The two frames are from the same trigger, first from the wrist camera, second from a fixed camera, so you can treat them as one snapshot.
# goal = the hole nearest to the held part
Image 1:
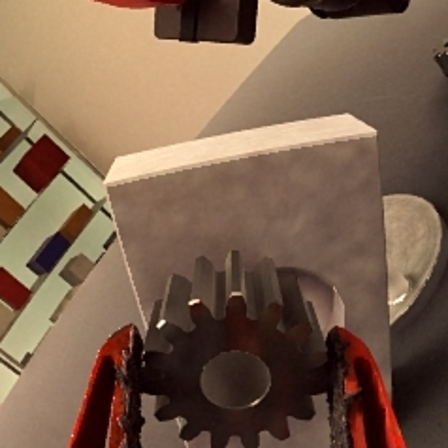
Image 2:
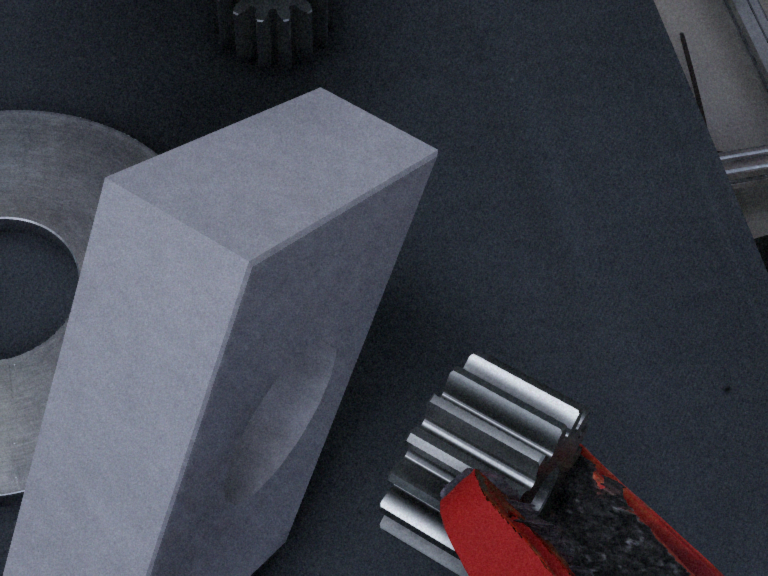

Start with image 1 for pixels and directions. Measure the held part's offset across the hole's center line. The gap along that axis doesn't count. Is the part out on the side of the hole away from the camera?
No

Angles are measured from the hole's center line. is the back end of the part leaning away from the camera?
no

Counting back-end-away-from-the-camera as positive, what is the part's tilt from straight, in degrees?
-4 degrees

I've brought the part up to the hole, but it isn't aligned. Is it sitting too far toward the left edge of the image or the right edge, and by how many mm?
The left edge, 14 mm

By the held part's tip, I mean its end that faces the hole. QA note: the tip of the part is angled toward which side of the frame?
Right
